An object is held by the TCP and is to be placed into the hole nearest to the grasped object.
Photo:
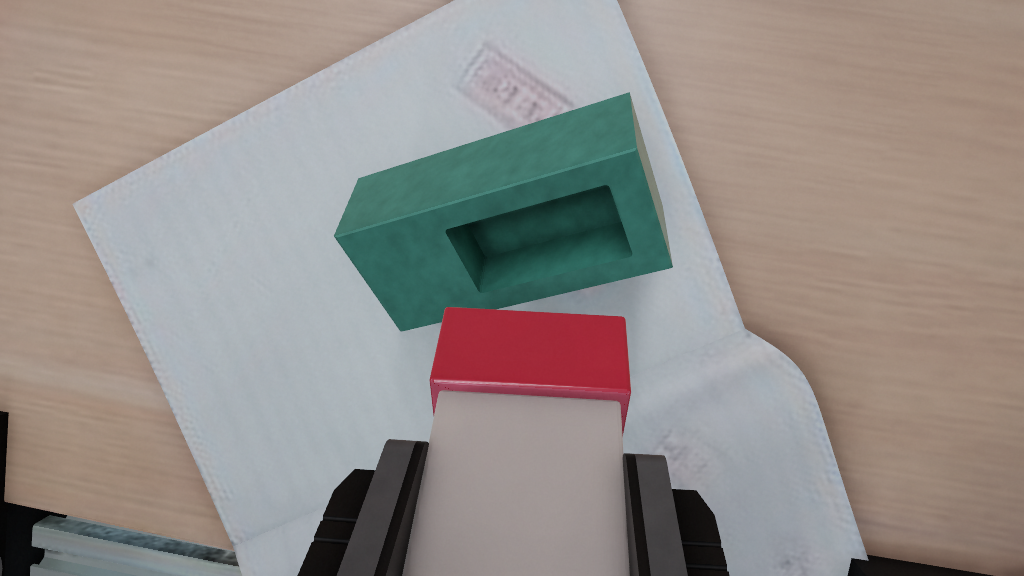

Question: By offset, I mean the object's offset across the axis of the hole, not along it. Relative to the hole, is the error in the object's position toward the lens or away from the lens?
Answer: Away from the lens
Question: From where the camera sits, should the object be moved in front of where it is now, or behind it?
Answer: in front
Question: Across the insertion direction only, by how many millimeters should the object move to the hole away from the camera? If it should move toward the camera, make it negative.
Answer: -2.3 mm
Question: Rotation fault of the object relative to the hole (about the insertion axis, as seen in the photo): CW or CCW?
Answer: CW
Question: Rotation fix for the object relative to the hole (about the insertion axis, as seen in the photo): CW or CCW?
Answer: CCW
